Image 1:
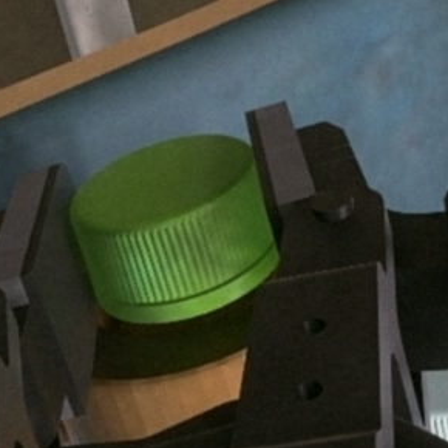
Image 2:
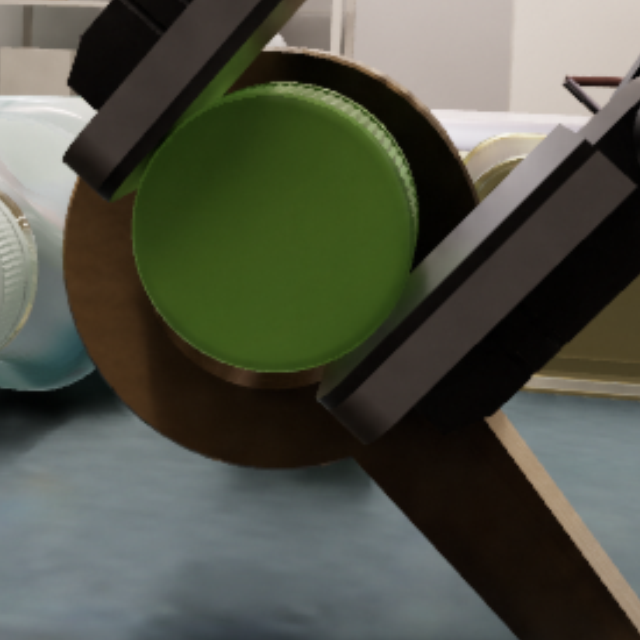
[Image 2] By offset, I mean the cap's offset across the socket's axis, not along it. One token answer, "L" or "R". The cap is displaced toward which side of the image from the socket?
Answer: R
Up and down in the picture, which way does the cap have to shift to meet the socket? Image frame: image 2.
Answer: Down
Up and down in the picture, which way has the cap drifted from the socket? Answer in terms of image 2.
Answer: Up
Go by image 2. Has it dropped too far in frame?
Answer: No
